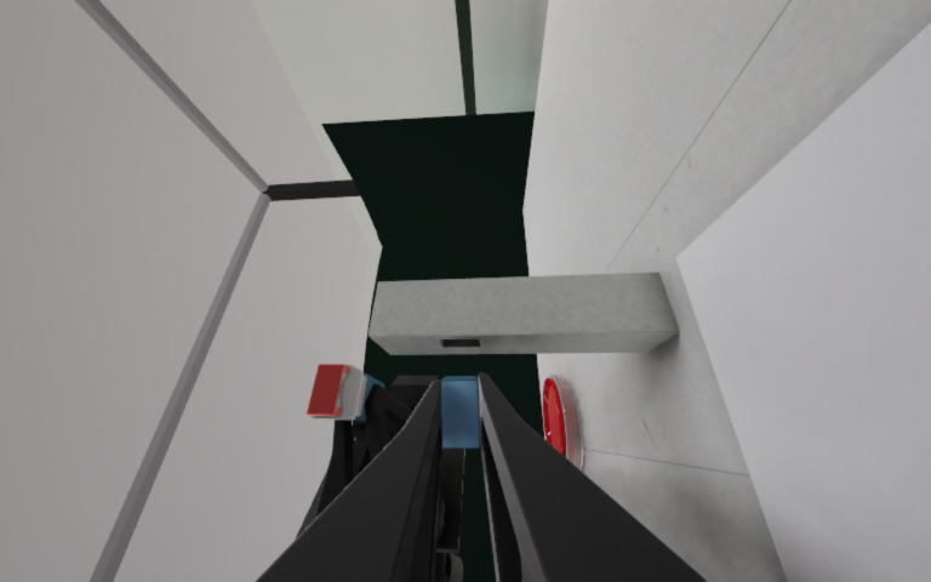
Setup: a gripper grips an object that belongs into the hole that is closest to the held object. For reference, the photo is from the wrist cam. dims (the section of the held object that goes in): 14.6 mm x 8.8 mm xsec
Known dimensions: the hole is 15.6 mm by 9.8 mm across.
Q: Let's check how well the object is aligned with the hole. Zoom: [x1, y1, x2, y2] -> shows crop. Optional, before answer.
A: [370, 330, 530, 490]
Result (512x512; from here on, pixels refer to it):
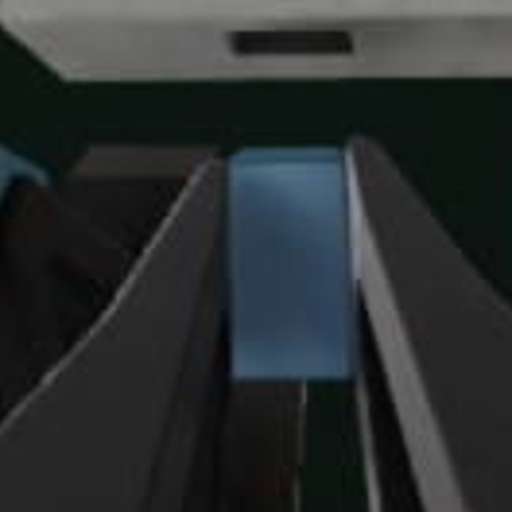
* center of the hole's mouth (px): [289, 43]
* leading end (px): [287, 151]
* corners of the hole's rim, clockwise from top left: [220, 31], [350, 29], [354, 54], [233, 55]
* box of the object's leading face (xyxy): [219, 146, 350, 156]
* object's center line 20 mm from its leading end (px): [291, 335]
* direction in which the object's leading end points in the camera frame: [-0.03, -0.98, 0.20]
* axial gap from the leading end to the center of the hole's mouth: 13.2 mm
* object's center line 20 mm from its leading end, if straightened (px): [282, 342]
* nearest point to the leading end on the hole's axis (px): [286, 151]
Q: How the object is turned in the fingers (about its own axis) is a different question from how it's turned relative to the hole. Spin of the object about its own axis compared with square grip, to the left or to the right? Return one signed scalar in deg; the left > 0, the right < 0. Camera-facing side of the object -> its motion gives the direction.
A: 6
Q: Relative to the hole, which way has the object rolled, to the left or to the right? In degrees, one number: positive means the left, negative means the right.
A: -1
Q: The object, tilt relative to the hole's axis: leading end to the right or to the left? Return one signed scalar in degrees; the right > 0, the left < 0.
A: -3
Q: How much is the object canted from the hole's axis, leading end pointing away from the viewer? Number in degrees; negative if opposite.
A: -17
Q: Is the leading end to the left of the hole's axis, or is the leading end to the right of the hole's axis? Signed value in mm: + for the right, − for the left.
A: 0.1
